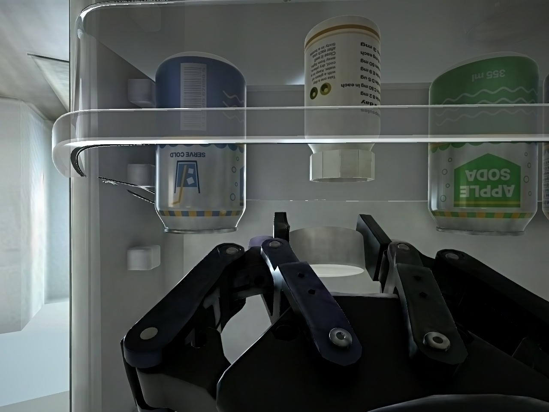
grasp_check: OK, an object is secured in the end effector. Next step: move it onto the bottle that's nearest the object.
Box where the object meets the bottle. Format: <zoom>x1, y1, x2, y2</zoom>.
<zoom>200, 110, 410, 320</zoom>
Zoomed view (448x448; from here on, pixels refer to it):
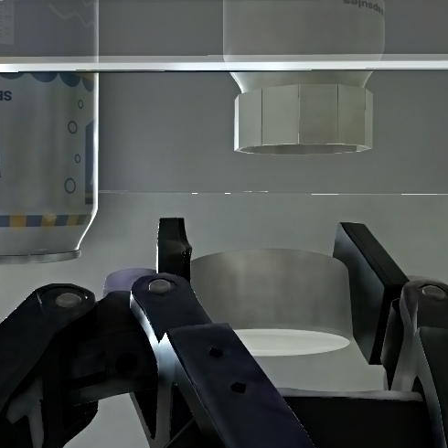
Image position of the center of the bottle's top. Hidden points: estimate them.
(301, 150)
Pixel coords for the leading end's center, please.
(261, 273)
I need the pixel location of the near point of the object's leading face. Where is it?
(256, 247)
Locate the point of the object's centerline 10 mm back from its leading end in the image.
(262, 310)
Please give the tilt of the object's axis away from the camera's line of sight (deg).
74.4
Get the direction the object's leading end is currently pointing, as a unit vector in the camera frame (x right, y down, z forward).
[0.03, -0.93, 0.37]
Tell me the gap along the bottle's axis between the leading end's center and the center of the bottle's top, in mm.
33.8
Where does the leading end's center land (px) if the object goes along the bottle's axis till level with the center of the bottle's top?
(262, 146)
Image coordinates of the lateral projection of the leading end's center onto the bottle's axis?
(300, 268)
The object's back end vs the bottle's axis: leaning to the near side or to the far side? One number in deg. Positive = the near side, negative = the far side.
+22.6
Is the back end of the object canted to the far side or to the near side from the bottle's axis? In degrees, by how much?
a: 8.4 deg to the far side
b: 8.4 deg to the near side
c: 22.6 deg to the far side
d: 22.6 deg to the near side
d
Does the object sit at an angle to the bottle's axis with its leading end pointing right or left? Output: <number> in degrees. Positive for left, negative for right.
+3.4
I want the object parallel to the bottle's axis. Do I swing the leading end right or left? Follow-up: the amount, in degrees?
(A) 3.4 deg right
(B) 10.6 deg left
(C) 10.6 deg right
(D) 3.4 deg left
A
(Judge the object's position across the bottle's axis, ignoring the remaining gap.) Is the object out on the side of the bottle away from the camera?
No
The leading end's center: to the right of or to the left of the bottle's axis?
left
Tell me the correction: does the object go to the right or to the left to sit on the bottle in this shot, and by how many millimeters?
To the right, 10.5 millimeters
